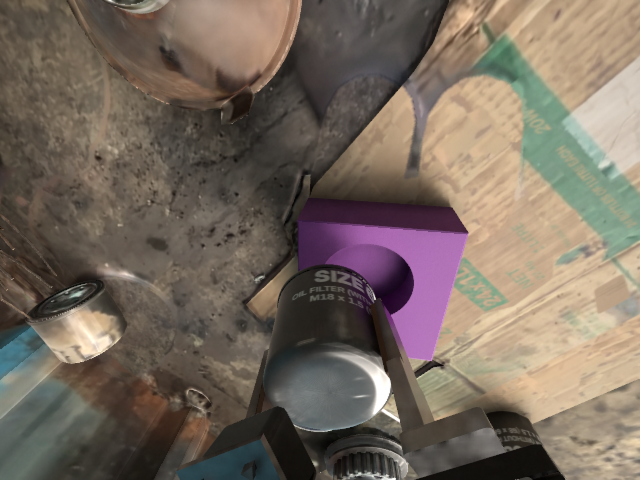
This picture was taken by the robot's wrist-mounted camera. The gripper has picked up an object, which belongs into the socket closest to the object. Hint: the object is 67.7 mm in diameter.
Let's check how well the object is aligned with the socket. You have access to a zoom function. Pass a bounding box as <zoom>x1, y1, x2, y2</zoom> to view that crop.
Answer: <zoom>230, 230, 470, 470</zoom>
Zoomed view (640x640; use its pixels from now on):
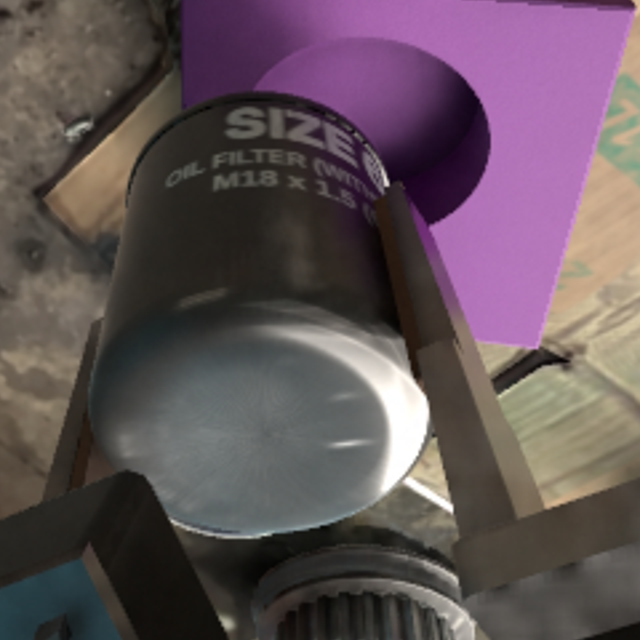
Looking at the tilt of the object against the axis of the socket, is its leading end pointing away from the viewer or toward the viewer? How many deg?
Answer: 3° away
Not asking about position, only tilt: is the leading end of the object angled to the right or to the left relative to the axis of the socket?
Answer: Left
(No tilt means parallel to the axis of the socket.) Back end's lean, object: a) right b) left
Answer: a
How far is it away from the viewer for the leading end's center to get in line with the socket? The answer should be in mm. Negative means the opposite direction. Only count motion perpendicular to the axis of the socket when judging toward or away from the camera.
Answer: -3.3
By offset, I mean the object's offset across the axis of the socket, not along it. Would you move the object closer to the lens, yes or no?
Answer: Yes
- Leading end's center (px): (258, 199)
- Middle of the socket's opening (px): (362, 145)
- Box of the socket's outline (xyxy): [239, 37, 489, 238]
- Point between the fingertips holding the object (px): (256, 282)
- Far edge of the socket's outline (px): (349, 238)
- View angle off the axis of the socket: 36°
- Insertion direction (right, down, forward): [0.14, -0.47, 0.87]
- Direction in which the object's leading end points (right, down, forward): [0.01, -0.43, 0.90]
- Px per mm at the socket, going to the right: 3.6
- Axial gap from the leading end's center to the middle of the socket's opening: 24.2 mm
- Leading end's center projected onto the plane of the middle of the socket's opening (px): (268, 144)
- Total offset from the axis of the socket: 26.6 mm
